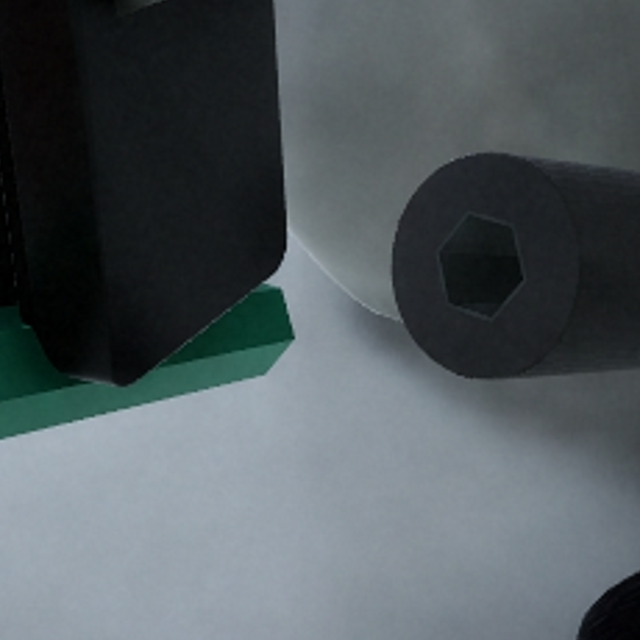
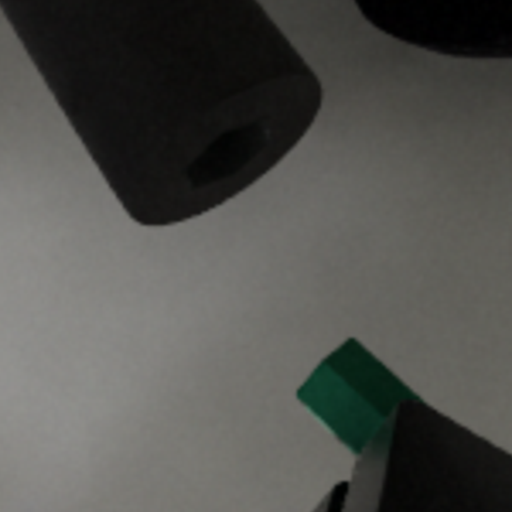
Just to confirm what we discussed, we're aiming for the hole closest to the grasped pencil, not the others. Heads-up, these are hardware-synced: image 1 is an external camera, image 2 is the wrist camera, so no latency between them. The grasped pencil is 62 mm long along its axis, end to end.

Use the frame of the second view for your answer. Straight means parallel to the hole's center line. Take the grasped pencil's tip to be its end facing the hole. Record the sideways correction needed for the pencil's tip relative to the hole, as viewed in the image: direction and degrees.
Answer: Right, 10.7°
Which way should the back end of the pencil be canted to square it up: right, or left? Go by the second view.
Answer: It should be canted left.
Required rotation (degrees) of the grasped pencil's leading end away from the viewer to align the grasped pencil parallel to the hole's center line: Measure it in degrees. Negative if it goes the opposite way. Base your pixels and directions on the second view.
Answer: -2.4
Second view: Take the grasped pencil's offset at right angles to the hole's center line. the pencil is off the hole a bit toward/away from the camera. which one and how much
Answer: away, 9.8 mm
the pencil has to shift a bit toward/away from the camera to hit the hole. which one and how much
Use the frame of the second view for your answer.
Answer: toward, 9.8 mm
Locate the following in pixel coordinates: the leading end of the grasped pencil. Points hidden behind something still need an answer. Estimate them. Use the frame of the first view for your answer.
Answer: (255, 324)
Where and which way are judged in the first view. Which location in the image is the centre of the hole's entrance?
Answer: (479, 265)
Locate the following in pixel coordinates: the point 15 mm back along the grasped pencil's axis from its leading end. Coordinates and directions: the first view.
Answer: (139, 345)
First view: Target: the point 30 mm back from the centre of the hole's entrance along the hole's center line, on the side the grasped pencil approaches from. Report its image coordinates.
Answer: (235, 259)
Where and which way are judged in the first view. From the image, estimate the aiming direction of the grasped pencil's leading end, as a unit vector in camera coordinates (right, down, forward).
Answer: [0.55, -0.06, 0.83]
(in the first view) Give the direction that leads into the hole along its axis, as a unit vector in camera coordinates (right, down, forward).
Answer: [0.69, 0.02, 0.73]
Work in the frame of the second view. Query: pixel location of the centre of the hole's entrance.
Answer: (228, 154)
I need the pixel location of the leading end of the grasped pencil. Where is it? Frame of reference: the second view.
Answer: (323, 368)
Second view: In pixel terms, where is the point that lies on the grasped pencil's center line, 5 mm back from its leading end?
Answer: (364, 406)
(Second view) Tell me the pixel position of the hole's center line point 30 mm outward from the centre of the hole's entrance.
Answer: (445, 448)
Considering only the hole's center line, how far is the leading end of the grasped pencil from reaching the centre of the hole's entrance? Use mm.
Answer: 18.1 mm
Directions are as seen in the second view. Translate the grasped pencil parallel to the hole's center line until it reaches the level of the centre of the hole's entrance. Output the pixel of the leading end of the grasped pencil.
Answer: (212, 212)
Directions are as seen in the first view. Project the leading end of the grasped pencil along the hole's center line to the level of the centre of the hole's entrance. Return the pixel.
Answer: (393, 321)
